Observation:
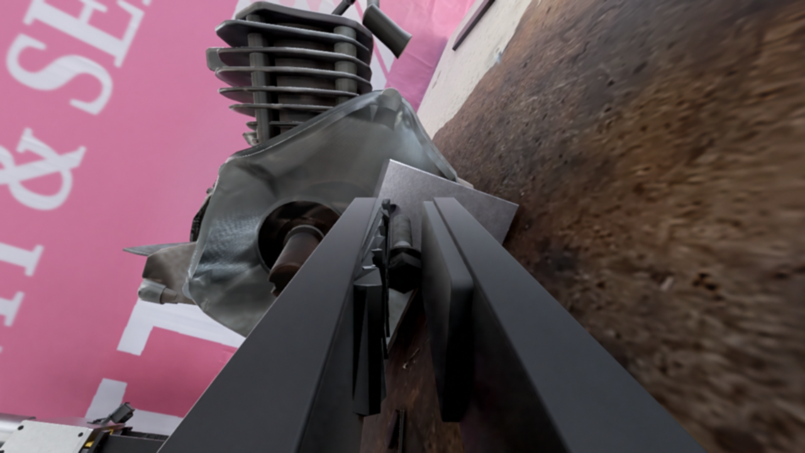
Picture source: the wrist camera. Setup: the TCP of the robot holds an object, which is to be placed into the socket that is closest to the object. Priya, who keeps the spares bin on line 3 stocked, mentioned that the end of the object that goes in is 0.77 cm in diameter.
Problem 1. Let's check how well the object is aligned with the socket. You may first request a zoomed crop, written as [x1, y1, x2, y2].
[360, 200, 460, 300]
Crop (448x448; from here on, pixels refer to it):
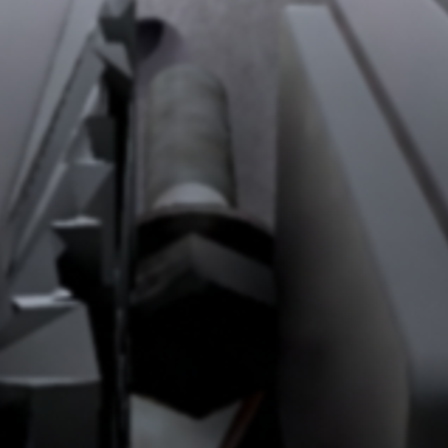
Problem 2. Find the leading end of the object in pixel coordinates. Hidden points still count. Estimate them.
[186, 100]
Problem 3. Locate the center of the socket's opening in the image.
[147, 59]
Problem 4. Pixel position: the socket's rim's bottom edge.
[147, 100]
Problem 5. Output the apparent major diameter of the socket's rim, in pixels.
85 px
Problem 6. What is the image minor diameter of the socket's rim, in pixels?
82 px
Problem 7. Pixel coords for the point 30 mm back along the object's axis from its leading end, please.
[194, 291]
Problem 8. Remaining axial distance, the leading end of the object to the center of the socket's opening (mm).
Hard to tell from nearly end-on: probably 18 to 33 mm. A side view would settle it.
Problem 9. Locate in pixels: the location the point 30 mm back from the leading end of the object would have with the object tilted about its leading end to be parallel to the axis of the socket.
[257, 200]
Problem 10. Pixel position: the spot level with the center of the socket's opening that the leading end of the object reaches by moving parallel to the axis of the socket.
[154, 56]
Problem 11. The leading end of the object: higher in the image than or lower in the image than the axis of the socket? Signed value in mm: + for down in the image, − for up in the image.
-0.3
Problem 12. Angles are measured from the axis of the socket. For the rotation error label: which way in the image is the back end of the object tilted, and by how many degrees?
Left, 8°
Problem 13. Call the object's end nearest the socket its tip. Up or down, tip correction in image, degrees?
Down 14°
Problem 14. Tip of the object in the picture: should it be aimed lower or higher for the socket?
lower
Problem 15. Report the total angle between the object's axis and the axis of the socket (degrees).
16°
